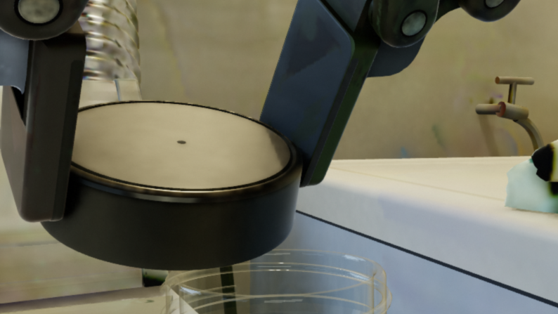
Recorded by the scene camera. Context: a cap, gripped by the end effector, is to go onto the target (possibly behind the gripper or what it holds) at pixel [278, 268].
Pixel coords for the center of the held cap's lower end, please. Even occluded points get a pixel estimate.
[171, 206]
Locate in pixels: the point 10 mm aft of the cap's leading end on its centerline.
[175, 161]
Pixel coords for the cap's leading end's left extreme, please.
[39, 195]
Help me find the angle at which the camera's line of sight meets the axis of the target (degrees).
77
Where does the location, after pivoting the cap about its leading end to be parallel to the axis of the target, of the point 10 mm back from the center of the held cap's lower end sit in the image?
[171, 157]
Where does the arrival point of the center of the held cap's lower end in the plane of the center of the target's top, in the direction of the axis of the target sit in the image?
[171, 267]
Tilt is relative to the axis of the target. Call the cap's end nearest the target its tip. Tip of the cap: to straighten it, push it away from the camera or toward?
Toward
